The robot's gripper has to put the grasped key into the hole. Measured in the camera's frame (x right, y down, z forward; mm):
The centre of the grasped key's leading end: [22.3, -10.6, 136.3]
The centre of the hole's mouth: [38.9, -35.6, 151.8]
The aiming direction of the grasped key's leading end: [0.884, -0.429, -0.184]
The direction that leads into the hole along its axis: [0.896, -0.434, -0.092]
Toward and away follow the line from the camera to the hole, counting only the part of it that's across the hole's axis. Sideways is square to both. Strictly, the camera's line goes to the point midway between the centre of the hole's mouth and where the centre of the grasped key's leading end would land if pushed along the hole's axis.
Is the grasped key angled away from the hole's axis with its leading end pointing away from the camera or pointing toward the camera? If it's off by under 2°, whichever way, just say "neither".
toward
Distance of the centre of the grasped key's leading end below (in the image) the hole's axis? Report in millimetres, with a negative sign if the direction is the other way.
14.3
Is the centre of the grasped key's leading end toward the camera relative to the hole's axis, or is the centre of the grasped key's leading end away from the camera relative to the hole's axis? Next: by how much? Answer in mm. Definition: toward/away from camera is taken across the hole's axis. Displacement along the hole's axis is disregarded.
18.5 mm toward
